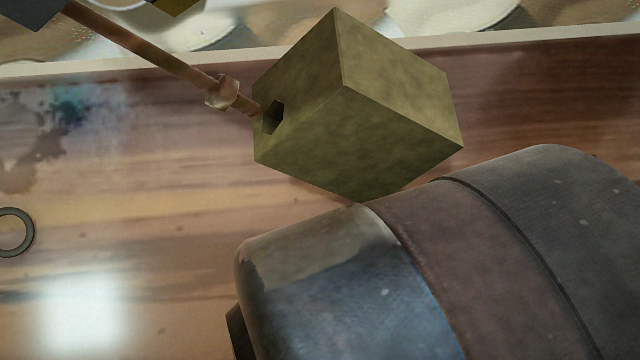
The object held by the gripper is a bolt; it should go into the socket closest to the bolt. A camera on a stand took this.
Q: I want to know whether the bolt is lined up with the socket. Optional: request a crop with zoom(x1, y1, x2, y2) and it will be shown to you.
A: zoom(150, 30, 320, 200)
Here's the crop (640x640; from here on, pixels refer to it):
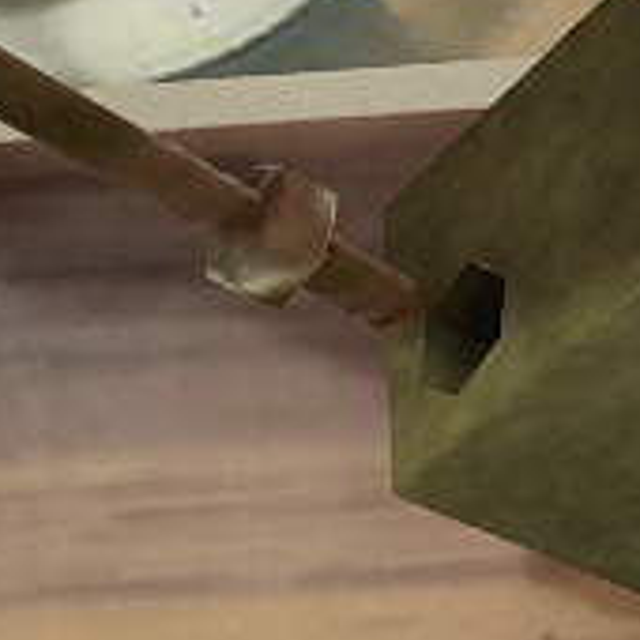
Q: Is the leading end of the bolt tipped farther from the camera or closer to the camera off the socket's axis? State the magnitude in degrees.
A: 0°
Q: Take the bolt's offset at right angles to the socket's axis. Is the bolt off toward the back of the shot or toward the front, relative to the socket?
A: Toward the back
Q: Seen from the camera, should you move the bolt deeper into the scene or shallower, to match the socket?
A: Shallower
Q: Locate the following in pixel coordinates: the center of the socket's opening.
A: (462, 327)
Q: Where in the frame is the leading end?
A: (402, 309)
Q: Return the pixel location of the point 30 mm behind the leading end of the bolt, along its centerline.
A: (67, 121)
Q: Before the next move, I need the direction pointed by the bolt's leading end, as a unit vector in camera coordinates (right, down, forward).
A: [0.73, 0.38, 0.57]
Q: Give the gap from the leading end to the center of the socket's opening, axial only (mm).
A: 2.1 mm
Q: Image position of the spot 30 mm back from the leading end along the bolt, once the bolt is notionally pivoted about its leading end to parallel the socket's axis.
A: (52, 152)
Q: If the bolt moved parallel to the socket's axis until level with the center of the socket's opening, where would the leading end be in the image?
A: (424, 319)
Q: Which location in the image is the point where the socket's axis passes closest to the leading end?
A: (439, 317)
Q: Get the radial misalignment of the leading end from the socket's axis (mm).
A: 6.1 mm
